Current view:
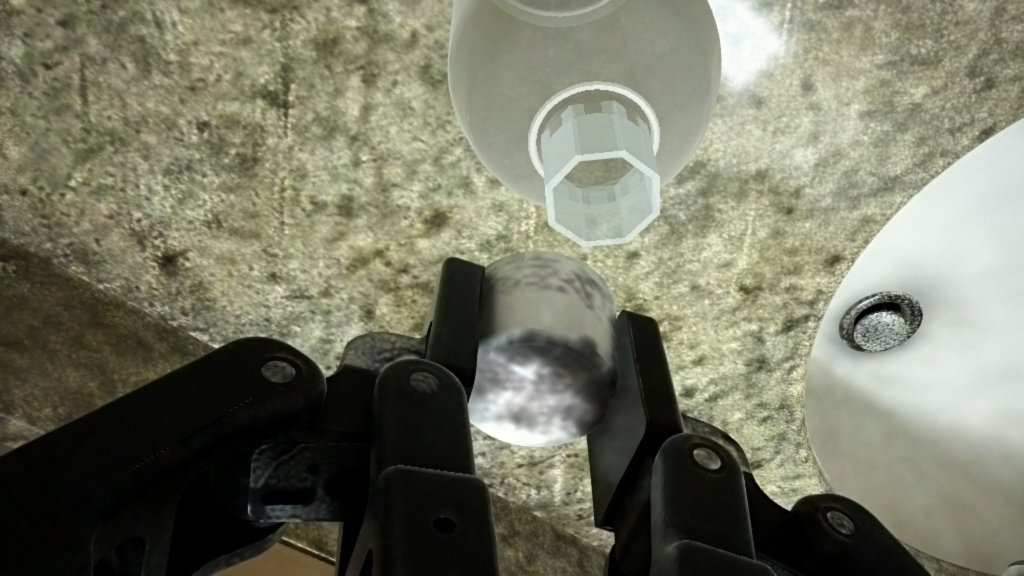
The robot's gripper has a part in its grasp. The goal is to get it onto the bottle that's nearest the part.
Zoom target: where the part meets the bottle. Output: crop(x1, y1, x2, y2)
crop(340, 30, 760, 450)
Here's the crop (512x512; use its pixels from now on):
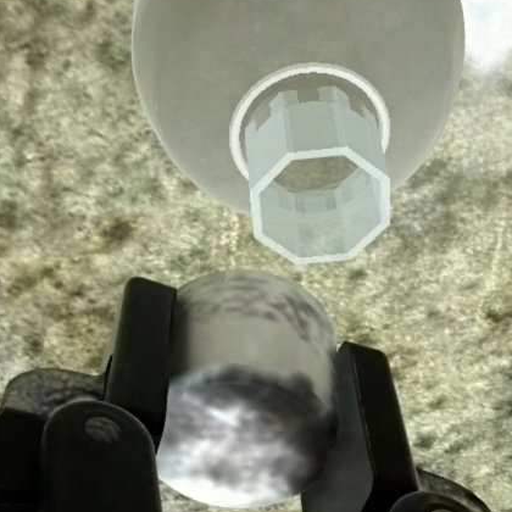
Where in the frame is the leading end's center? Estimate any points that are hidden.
(243, 344)
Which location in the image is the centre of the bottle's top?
(320, 208)
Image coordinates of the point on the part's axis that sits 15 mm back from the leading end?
(238, 411)
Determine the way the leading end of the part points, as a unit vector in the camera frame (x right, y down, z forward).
[0.07, -0.61, 0.79]
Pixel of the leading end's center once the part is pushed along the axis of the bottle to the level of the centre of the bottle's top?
(240, 278)
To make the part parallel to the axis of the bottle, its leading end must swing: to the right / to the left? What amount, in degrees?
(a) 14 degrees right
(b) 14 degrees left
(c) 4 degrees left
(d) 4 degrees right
c
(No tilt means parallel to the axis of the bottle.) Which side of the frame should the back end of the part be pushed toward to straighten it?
Right
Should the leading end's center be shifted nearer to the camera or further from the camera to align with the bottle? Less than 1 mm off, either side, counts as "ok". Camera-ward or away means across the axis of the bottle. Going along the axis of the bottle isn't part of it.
nearer
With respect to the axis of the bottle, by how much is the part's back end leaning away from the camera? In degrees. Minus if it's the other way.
-3
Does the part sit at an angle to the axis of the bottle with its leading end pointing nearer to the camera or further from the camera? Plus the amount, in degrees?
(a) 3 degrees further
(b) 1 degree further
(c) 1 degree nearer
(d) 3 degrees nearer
a
